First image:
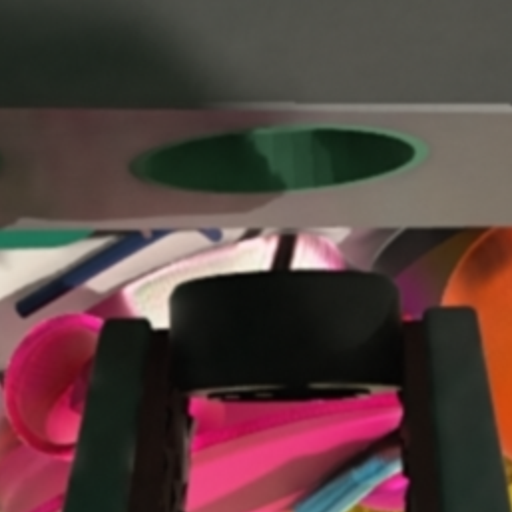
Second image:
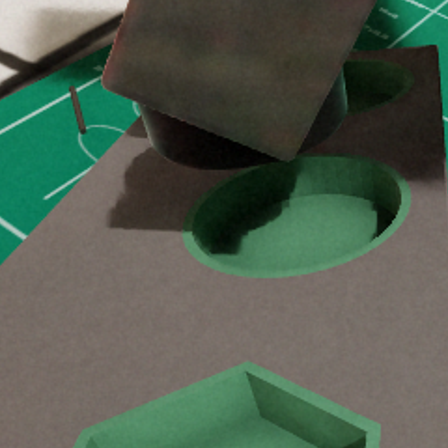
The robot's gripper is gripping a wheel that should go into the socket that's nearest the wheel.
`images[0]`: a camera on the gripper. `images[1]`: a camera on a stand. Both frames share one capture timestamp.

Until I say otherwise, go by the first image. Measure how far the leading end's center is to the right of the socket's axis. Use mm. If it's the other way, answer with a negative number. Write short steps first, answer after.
Leading end at (283,285), socket at (277,163)
Gap along the axis ≈ 12.4 mm
Pushed straight in, it lands at (276,170)
Its miss has a component of 1.7 px left
Scale that way ≈ 9.39 px/mm
Offset = 1.7 / 9.39 = 0.2 mm
So: -0.2
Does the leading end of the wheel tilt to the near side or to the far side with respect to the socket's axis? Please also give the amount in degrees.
0 degrees
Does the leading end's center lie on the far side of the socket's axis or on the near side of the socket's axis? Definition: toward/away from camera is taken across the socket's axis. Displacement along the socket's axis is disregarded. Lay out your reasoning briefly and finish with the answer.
The first image: leading end at (283,285), socket at (277,163)
The second image: leading end at (252,126), socket at (297,205)
Let g be the gap along the axis, d the offset away from the first image's camera, and s the offset to the right in the first image
s ≈ -0.2 mm
In the first image it looks 12.8 mm out along the axis: 0.97 g + 0.22 d = 12.8
In the second image it looks -3.4 mm across the axis (right is positive): -1.0 d - 0.02 s = -3.4
Solving: g = 12.4 mm, d = 3.4 mm
So: Far side
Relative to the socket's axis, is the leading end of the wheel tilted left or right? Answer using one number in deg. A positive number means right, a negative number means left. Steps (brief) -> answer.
Leading end at (283,285)
10 mm back along its center line: (287,382)
If it were straight, that would be at (289,382)
The difference has a component of 1.6 px left
At about 9.71 px/mm, that's 1.6 / 9.71 = 0.2 mm
Its tail end leans asin(0.2 / 10) = 1° that way, so its leading end points right
So: 1
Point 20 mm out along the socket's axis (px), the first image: (289,356)
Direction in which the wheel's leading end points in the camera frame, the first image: [-0.02, -0.96, 0.27]
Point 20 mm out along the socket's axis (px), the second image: (266,62)
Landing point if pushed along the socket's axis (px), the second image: (273,209)
